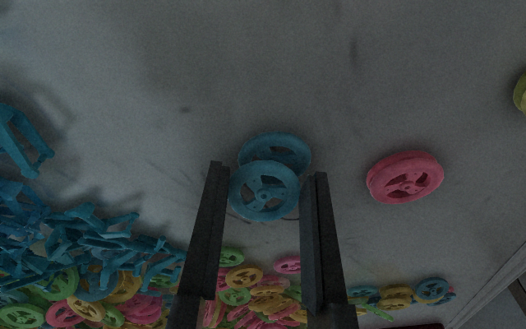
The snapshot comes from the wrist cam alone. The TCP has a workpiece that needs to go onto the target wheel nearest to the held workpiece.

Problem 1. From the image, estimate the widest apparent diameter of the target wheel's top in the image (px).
71 px
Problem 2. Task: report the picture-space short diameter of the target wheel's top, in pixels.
48 px
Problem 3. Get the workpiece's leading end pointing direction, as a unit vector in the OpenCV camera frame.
[-0.03, -0.53, 0.85]
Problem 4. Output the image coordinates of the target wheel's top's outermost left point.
[239, 167]
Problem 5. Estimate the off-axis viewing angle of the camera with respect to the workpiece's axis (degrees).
38°
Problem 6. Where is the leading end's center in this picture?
[263, 188]
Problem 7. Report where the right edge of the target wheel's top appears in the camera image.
[311, 162]
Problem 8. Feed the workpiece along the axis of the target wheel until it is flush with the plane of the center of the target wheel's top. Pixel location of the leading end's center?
[262, 176]
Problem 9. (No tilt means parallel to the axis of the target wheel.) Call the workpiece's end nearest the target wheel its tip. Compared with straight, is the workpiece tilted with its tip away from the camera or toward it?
It's tilted with its tip away from the camera.
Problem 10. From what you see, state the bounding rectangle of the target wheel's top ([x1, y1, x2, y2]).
[239, 138, 310, 186]
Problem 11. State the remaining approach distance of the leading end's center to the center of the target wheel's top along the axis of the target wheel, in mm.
6.6 mm
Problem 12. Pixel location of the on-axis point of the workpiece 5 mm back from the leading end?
[263, 196]
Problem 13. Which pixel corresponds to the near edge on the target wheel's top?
[274, 138]
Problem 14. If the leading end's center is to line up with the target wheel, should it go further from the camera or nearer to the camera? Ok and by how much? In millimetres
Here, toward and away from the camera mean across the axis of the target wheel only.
Nearer, 7.4 mm
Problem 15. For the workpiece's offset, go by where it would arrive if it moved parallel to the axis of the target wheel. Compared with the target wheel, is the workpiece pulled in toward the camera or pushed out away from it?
Pushed out
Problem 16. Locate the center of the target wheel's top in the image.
[275, 164]
